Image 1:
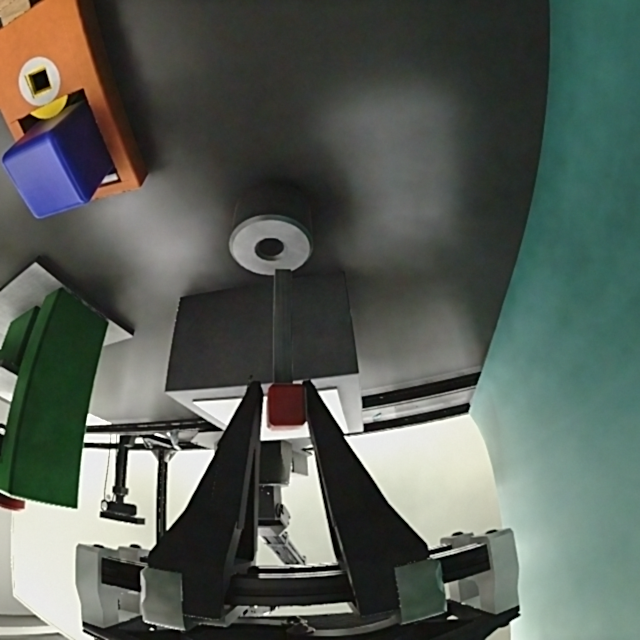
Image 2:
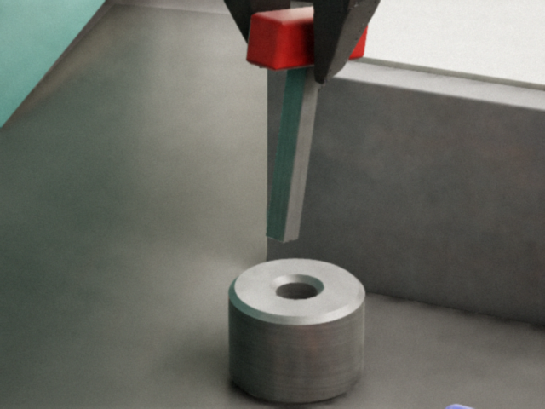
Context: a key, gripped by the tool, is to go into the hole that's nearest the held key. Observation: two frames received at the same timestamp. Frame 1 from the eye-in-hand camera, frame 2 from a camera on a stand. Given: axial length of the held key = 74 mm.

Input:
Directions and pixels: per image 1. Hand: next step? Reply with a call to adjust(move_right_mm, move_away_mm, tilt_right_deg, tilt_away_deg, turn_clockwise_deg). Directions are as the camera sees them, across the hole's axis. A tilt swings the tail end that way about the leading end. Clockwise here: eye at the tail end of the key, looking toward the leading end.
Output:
adjust(-6.0, 0.2, 0, -11, 0)
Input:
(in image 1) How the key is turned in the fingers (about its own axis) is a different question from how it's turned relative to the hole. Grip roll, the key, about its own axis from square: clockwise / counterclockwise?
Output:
Clockwise
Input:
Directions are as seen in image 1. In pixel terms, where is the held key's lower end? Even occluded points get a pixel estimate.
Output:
(282, 272)
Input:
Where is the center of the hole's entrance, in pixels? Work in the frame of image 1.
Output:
(271, 249)
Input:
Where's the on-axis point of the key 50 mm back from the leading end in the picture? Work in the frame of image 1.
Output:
(282, 373)
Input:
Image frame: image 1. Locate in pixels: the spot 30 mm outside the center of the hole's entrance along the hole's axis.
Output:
(269, 295)
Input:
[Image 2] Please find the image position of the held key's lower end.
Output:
(281, 238)
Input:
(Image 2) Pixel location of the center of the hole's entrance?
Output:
(296, 286)
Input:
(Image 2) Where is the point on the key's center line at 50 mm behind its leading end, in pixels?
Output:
(301, 86)
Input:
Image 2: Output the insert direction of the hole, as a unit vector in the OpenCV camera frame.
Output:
[0.00, 0.90, 0.43]
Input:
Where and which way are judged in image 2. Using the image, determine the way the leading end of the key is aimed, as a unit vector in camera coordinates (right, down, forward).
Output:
[-0.13, 0.95, 0.28]
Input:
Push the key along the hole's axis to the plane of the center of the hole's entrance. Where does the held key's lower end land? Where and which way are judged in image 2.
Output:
(281, 281)
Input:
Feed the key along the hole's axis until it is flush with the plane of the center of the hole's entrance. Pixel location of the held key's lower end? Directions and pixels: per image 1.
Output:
(282, 249)
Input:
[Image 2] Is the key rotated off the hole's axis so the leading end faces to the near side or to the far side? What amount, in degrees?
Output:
Near side, 9 degrees
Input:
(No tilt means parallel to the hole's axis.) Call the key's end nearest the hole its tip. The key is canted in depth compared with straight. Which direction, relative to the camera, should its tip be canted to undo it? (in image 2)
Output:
Away from the camera
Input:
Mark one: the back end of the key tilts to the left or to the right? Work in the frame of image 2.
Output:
right
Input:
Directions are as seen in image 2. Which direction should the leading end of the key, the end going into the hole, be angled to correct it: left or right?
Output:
right
